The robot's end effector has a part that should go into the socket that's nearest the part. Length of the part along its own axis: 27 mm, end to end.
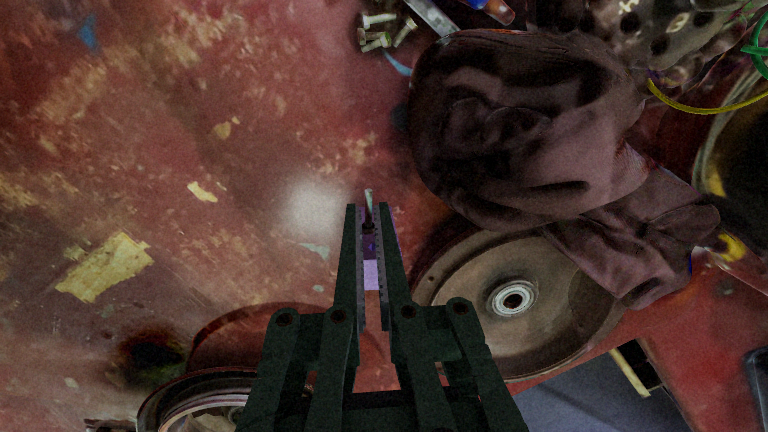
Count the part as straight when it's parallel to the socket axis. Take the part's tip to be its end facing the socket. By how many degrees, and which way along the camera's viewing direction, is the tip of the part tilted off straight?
5° away from the camera
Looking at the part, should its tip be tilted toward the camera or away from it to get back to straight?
toward
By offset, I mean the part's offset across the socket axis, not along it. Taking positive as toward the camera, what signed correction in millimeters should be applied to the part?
-6 mm
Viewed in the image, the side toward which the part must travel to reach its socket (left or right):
Right
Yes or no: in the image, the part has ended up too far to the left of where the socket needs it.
Yes
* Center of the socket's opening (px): (376, 246)
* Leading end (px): (368, 230)
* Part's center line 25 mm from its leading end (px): (367, 193)
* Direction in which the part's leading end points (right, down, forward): [0.00, 0.84, 0.55]
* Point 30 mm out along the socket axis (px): (375, 203)
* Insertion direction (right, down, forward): [0.00, 0.88, 0.47]
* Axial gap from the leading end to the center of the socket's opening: 15 mm
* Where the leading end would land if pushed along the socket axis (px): (368, 252)
